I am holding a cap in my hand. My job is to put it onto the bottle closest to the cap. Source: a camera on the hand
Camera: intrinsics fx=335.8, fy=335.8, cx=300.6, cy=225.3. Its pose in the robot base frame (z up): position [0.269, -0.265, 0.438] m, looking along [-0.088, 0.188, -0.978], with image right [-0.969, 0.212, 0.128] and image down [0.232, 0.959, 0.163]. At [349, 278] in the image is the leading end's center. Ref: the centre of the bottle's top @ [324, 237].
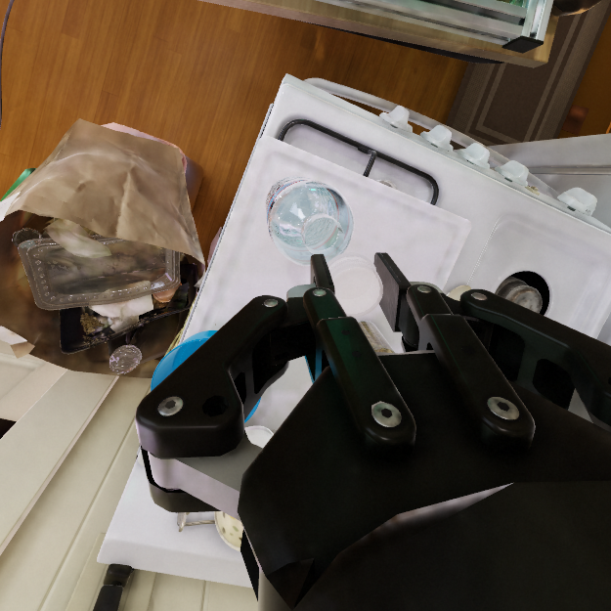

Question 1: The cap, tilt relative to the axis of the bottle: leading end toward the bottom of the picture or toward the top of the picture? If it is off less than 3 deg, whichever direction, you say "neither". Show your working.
Leading end at [349, 278]
10 mm back along its center line: [353, 288]
If it were straight, that would be at [354, 285]
The difference has a component of 3.1 px toward the bottom of the picture
At about 2.02 px/mm, that's 3.1 / 2.02 = 1.5 mm
Its tail end leans asin(1.5 / 10) = 9° that way, so its leading end points toward the top of the picture
So: up
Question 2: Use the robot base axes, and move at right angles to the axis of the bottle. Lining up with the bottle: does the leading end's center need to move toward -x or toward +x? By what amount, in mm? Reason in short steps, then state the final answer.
Move to the right ≈ -5.5 mm, along [-0.98, 0.21, 0.00]
Move toward the bottom of the picture ≈ -14.0 mm, along [0.21, 0.98, 0.00]
x: -5.5 × -0.98 + -14.0 × 0.21 = 2.4 mm
So: 2.4 mm +x
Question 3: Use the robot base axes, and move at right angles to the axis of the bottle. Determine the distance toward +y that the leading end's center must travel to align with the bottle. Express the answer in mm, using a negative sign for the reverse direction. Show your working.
Move to the right ≈ -5.5 mm, along [-0.98, 0.21, 0.00]
Move toward the bottom of the picture ≈ -14.0 mm, along [0.21, 0.98, 0.00]
y: -5.5 × 0.21 + -14.0 × 0.98 = -14.9 mm
So: -14.9
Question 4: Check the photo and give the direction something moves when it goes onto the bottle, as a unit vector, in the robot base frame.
[0.00, 0.00, -1.00]
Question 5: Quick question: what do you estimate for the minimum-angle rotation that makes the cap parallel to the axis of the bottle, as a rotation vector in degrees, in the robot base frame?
[8, -6, 0]
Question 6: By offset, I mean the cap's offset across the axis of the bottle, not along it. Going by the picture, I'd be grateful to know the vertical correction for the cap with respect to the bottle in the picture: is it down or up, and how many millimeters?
Up, 14.0 mm
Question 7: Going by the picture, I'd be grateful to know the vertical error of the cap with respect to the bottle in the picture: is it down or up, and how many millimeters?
Down, 14.0 mm
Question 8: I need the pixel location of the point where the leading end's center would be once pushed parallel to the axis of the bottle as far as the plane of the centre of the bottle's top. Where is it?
[333, 260]
